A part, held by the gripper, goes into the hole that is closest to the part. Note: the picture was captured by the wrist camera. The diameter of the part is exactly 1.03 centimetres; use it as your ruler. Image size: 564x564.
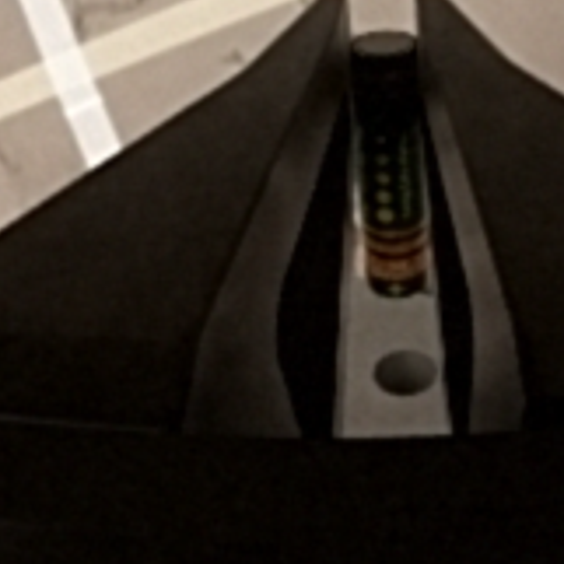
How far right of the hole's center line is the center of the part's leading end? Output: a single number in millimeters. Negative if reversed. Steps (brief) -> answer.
Leading end at (397, 283), hole at (405, 372)
Gap along the axis ≈ 26.2 mm
Pushed straight in, it lands at (403, 391)
Its miss has a component of 2.6 px left
Scale that way ≈ 5.49 px/mm
Offset = 2.6 / 5.49 = 0.5 mm
So: -0.5
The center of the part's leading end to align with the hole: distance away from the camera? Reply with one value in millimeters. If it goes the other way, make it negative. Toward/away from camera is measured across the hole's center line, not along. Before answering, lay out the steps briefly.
Leading end at (397, 283), hole at (405, 372)
Gap along the axis ≈ 26.2 mm
Pushed straight in, it lands at (403, 391)
Its miss has a component of 19.0 px closer to the camera
Scale that way ≈ 3.94 px/mm
Offset = 19.0 / 3.94 = 4.8 mm
So: 4.8
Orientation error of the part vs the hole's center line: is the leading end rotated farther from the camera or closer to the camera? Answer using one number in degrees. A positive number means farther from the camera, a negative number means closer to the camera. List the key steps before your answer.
If it were straight, the part would be seen about 50° from end-on
It's seen about 48° from end-on
Its back end leans 50 - 48 = 2° closer to the camera, so its leading end points farther from the camera
So: 2
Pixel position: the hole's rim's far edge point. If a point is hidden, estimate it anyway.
(404, 350)
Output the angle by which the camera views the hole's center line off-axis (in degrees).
43°
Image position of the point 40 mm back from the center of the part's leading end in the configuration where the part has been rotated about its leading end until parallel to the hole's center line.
(384, 55)
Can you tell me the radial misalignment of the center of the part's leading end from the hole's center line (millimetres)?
4.8 mm
